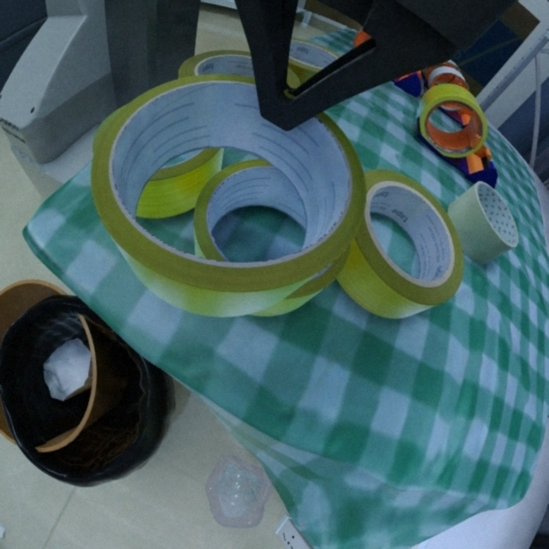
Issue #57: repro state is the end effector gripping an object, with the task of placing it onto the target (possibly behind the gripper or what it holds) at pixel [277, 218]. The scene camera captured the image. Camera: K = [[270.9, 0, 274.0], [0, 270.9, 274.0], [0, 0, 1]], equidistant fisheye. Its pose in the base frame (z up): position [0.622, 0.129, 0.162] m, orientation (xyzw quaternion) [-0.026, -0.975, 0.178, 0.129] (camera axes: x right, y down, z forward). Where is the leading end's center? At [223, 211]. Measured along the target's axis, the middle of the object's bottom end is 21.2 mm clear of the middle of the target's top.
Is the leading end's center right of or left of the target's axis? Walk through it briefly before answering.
Leading end at [223, 211], target at [277, 218]
Gap along the axis ≈ 21.2 mm
Pushed straight on, it lands at [219, 235]
Its miss has a component of 50.1 px left
Scale that way ≈ 1.92 px/mm
Offset = 50.1 / 1.92 = 26.1 mm
So: Left
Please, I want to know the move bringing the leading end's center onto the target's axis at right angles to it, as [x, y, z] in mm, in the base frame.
[-31.4, -11.6, 0.0]
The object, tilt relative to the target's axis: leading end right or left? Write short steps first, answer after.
Leading end at [223, 211]
30 mm back along its center line: [232, 167]
If it were straight, that would be at [230, 164]
The difference has a component of 3.3 px right
At about 2.88 px/mm, that's 3.3 / 2.88 = 1.1 mm
Its back end leans asin(1.1 / 30) = 2° that way, so its leading end points left
So: Left
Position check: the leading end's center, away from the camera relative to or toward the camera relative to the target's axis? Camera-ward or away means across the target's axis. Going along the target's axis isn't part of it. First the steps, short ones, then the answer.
Leading end at [223, 211], target at [277, 218]
Gap along the axis ≈ 21.2 mm
Pushed straight on, it lands at [219, 235]
Its miss has a component of 34.0 px toward the camera
Scale that way ≈ 1.62 px/mm
Offset = 34.0 / 1.62 = 21.0 mm
So: Toward
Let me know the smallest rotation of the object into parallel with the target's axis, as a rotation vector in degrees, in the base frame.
[3, 1, 0]
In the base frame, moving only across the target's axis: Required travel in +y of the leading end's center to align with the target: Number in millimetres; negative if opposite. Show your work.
Move right ≈ 26.1 mm, along [-0.95, 0.32, 0.00]
Move away from the camera ≈ 21.0 mm, along [-0.32, -0.95, 0.00]
y: 26.1 × 0.32 + 21.0 × -0.95 = -11.6 mm
So: -11.6
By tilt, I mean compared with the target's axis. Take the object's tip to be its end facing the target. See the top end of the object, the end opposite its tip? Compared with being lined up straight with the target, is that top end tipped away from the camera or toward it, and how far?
Toward the camera, 3 degrees.
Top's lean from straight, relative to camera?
3° toward the camera.
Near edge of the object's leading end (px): [187, 311]
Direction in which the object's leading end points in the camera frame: [-0.27, 0.30, 0.92]
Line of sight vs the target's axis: 36 degrees
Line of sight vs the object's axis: 31 degrees
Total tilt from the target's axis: 3 degrees
